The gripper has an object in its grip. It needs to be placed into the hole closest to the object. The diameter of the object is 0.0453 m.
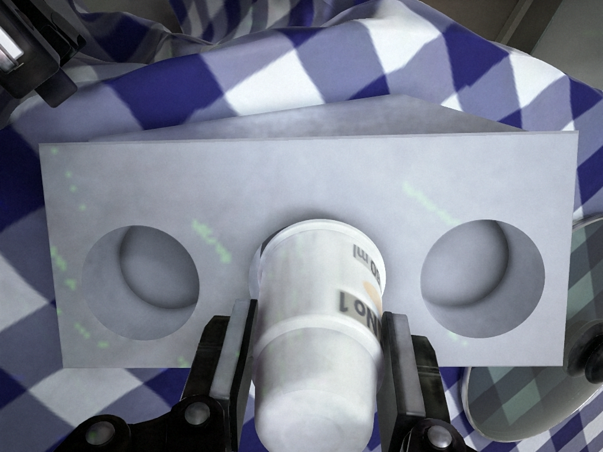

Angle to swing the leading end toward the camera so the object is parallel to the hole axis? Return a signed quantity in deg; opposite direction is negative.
-16

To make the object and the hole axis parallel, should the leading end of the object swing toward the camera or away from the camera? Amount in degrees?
away, 16°

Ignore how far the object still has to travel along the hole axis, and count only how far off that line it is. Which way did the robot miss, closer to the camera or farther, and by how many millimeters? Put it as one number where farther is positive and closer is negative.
-5.8 mm

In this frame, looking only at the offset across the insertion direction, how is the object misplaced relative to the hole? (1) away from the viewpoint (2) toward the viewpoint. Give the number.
2
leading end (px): [321, 274]
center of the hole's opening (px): [308, 282]
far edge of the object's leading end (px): [318, 325]
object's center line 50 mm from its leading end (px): [316, 372]
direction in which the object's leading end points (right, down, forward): [0.06, -0.44, 0.89]
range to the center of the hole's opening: 19.4 cm
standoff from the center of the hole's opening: 9.8 mm
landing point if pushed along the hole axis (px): [321, 268]
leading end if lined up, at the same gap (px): [308, 289]
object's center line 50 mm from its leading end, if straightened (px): [321, 326]
